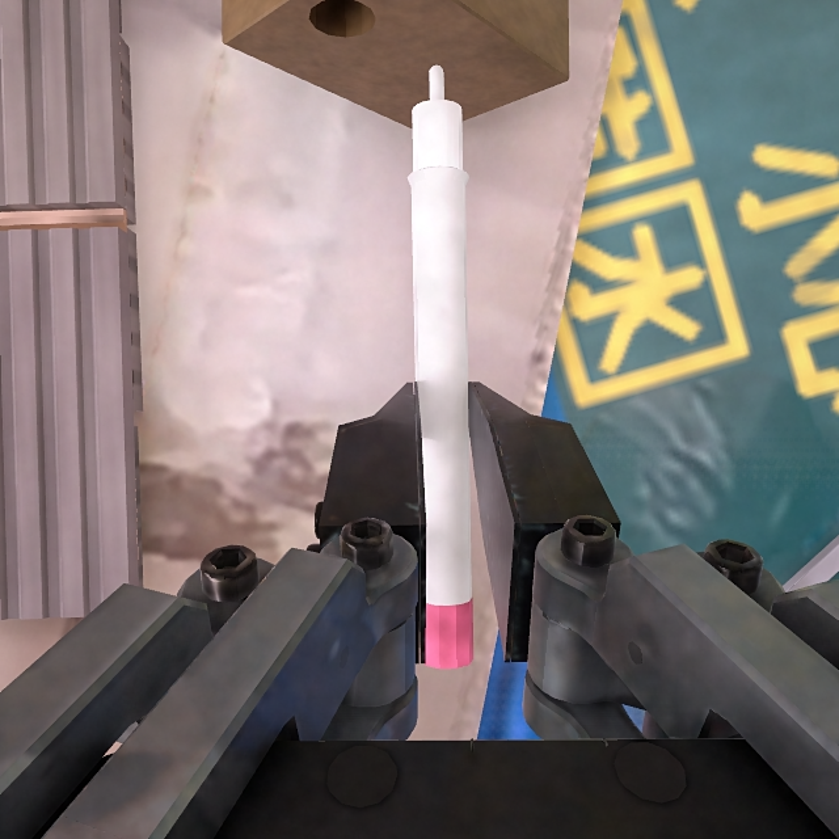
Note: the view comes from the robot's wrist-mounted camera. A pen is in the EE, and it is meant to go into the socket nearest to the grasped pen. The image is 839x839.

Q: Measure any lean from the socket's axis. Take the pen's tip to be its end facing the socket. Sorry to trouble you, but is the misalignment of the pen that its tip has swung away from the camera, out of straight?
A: No
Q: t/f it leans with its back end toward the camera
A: false
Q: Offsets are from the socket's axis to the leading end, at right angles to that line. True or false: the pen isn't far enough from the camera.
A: False
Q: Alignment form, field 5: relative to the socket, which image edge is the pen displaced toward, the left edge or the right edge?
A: Right edge
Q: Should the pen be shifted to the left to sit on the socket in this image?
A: Yes
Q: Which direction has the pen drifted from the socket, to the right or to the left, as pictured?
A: It has drifted to the right.
